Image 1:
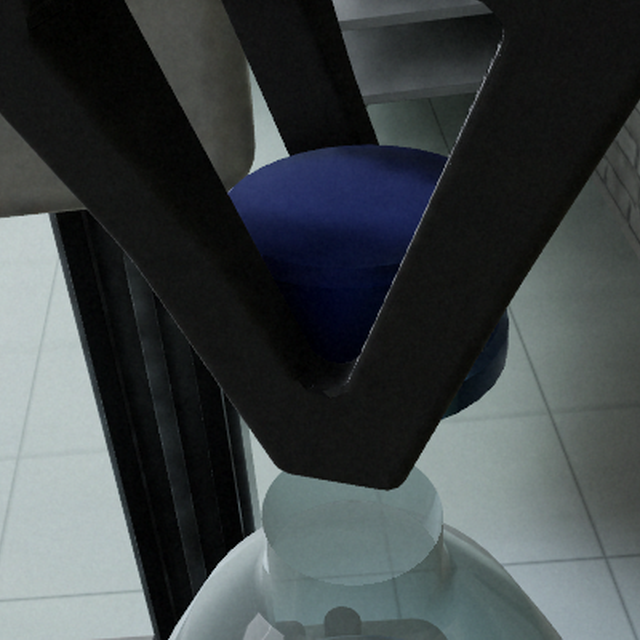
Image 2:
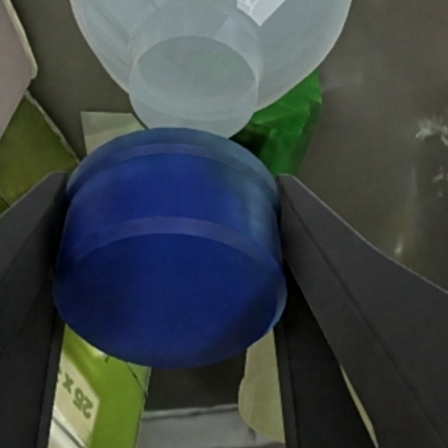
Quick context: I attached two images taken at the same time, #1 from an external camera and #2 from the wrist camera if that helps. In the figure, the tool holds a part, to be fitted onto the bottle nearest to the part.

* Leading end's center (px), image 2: [172, 215]
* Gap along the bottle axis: 32.8 mm
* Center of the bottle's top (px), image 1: [350, 510]
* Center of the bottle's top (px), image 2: [192, 93]
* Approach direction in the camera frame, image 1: [0.14, 0.79, 0.59]
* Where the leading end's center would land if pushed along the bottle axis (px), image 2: [189, 103]
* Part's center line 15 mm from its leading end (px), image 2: [169, 283]
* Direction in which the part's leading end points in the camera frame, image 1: [0.12, 0.84, 0.52]
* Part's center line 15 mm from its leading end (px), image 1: [355, 238]
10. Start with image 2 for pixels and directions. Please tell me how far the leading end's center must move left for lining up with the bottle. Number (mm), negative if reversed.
-0.4
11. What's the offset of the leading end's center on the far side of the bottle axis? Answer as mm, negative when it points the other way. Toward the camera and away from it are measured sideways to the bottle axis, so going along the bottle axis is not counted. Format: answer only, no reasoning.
2.6
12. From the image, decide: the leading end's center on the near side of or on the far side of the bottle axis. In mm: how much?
2.6 mm to the far side
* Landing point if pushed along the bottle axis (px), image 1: [367, 517]
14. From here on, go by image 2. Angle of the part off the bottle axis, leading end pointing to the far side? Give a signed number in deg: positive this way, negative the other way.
1.4
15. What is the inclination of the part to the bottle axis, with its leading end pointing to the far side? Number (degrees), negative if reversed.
1.4
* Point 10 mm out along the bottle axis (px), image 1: [348, 462]
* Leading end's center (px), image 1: [359, 342]
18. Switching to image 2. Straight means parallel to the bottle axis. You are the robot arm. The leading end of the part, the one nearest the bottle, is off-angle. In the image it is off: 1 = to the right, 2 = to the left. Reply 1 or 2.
2
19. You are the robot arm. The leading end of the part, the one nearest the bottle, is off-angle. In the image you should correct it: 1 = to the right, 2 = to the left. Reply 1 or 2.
1
